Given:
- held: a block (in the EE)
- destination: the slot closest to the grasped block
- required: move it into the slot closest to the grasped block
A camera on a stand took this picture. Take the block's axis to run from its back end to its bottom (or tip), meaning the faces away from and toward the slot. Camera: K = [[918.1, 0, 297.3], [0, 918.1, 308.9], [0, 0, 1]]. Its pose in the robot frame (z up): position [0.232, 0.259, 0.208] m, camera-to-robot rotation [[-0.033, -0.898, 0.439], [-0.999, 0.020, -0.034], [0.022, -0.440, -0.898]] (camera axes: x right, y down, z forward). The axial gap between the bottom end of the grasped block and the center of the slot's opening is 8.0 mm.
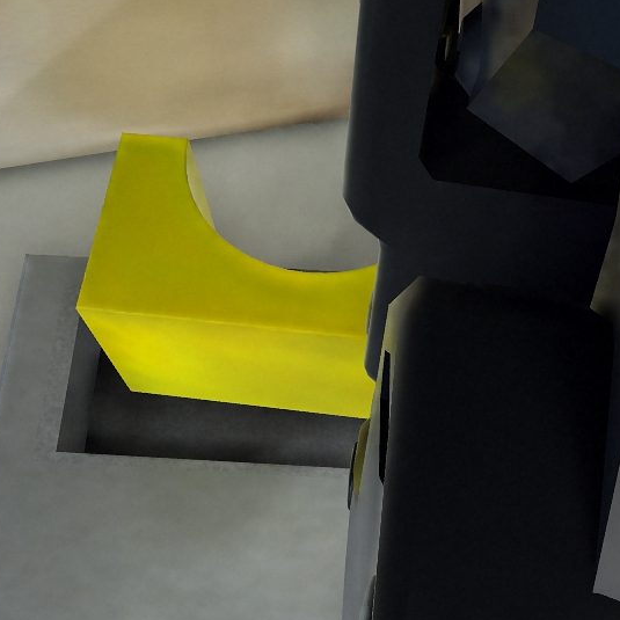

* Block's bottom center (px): (324, 333)
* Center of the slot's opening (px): (248, 379)
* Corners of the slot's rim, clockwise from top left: (83, 293), (426, 312), (427, 473), (55, 452)
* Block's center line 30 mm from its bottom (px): (314, 244)
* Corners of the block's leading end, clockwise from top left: (166, 244), (511, 277), (503, 436), (131, 392)
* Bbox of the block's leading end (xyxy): [131, 244, 511, 436]
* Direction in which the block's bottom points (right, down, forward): [0.07, 0.44, 0.90]
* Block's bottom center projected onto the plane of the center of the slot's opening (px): (322, 352)
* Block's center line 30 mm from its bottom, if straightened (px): (334, 243)
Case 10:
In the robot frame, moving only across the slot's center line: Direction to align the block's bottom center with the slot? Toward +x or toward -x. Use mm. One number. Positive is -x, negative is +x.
+4.7
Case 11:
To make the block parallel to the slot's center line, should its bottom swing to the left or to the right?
Left
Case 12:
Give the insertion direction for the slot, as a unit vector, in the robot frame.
[0.00, 0.00, -1.00]
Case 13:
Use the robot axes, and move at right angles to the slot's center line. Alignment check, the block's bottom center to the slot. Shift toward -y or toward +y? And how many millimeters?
+y, 13.0 mm
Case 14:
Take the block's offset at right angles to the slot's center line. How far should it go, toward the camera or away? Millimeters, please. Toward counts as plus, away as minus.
+5.4 mm
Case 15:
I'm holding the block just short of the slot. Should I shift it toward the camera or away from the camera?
I should shift it toward the camera.
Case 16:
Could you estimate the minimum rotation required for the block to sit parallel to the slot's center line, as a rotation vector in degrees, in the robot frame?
[5, 0, 0]
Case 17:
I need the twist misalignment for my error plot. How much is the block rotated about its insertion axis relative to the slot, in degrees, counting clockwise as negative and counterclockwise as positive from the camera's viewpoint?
-6°
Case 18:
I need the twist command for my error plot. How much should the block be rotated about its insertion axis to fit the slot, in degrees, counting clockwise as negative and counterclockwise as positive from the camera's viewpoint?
6°
